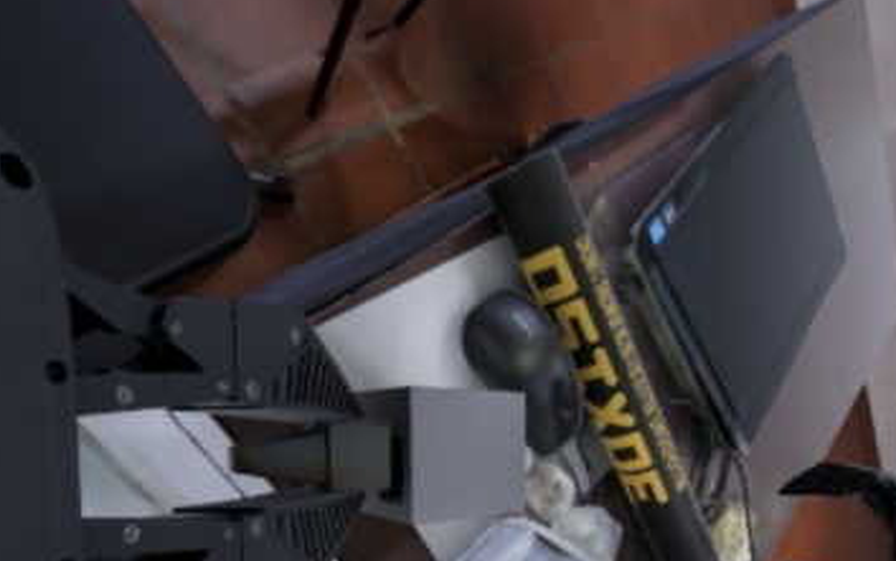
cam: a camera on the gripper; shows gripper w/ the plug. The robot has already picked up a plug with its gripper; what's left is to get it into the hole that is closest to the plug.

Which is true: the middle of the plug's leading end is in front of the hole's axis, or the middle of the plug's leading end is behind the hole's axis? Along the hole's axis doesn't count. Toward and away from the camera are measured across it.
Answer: in front

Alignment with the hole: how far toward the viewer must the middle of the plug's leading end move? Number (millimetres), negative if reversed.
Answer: -3.8

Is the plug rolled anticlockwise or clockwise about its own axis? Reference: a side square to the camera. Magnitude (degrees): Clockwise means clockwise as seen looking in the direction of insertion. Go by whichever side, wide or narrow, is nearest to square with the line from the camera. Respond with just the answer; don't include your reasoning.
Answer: clockwise, 5°

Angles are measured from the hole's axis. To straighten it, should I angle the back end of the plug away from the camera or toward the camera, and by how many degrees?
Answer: Toward the camera, 4 degrees

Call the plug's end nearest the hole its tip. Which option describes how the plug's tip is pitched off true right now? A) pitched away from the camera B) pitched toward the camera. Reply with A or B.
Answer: B
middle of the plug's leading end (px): (380, 454)
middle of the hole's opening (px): (390, 469)
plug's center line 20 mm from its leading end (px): (325, 456)
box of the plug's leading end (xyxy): [370, 420, 390, 489]
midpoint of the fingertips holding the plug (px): (327, 454)
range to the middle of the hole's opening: 21.6 cm
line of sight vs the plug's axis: 68°
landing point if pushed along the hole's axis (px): (393, 453)
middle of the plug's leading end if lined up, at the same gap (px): (376, 470)
